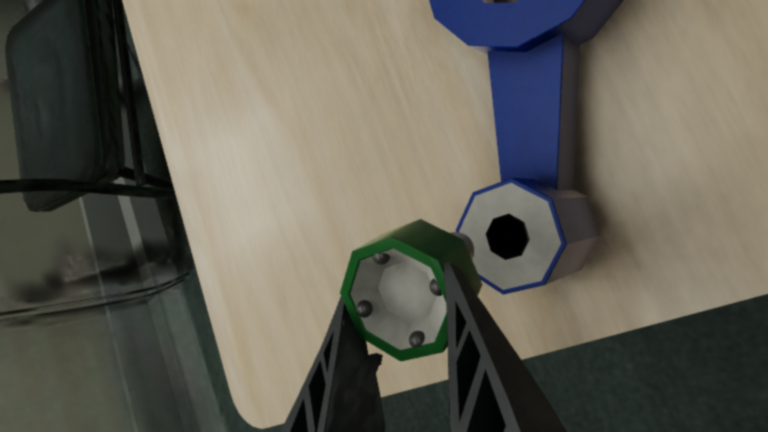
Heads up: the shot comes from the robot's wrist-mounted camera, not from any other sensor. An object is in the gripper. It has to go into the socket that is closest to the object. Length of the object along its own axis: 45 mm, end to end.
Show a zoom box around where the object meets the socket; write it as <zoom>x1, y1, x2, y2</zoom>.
<zoom>380, 160, 590, 370</zoom>
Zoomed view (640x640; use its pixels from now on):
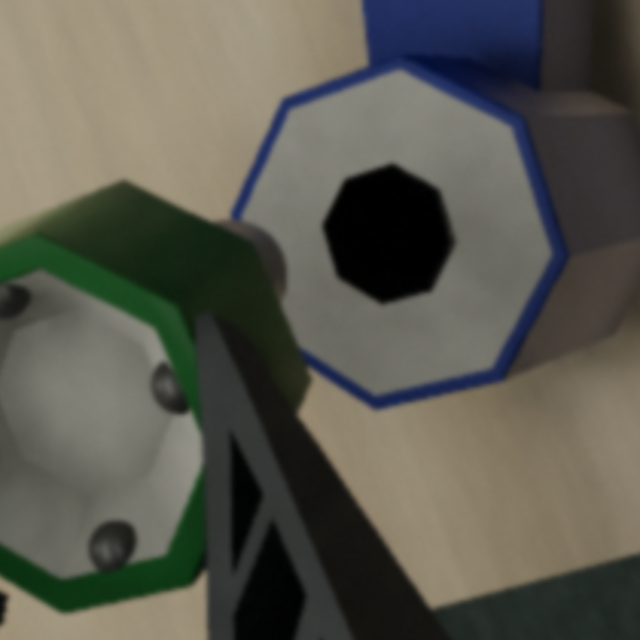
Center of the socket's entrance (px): (387, 234)
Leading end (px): (242, 265)
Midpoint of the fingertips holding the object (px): (101, 372)
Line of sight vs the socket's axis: 24 deg
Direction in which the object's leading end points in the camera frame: [0.46, -0.24, 0.85]
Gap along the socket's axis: 1.7 cm
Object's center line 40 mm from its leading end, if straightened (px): (9, 307)
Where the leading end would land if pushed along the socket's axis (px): (314, 252)
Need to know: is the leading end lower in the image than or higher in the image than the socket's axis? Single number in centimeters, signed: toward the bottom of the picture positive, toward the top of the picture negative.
0.1
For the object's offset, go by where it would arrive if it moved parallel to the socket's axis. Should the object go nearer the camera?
Yes
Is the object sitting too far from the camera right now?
Yes
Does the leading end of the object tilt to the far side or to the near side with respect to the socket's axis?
Far side
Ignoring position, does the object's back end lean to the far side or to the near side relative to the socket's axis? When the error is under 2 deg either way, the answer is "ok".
Near side
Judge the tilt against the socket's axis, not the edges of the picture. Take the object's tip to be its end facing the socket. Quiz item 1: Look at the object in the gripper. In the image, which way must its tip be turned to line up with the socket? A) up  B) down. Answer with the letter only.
B
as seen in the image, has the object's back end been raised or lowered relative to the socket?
it's been lowered.
